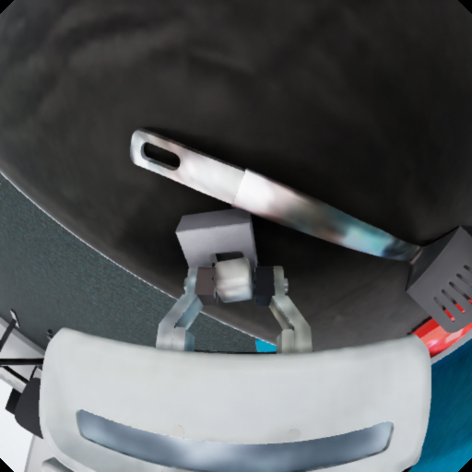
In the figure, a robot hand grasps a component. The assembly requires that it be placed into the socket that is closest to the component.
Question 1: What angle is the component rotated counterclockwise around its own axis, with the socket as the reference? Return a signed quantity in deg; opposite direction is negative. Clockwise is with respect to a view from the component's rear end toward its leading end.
6
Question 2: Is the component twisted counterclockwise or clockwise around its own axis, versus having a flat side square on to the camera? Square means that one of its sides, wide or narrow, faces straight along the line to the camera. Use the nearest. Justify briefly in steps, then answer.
Across its leading end, its midline runs from (220, 270) to (250, 265)
Square to the camera, that would run from (219, 266) to (251, 268)
So it's rolled about 18° counterclockwise
=> counterclockwise
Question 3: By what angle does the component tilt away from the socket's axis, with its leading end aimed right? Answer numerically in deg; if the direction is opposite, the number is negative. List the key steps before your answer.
Leading end at (235, 267)
10 mm back along its center line: (234, 281)
If it were straight, that would be at (234, 280)
The difference has a component of 0.2 px right
At about 1.88 px/mm, that's 0.2 / 1.88 = 0.1 mm
Its rear end leans asin(0.1 / 10) = 1° that way, so its leading end points left
=> -1
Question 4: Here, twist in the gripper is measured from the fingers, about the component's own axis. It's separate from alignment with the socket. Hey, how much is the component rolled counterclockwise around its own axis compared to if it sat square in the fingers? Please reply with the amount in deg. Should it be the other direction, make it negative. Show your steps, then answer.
Across its leading end, its midline runs from (220, 270) to (250, 265)
Square in the fingers, that would run from (219, 267) to (251, 267)
So it's rolled about 14° counterclockwise
=> 14
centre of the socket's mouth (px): (229, 264)
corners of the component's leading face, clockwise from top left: (215, 260), (247, 254), (254, 274), (225, 279)
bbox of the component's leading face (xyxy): [215, 254, 254, 279]
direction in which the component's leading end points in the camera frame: [0.03, -0.64, 0.77]
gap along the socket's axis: 4.3 mm
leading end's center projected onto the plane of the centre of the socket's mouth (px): (235, 262)
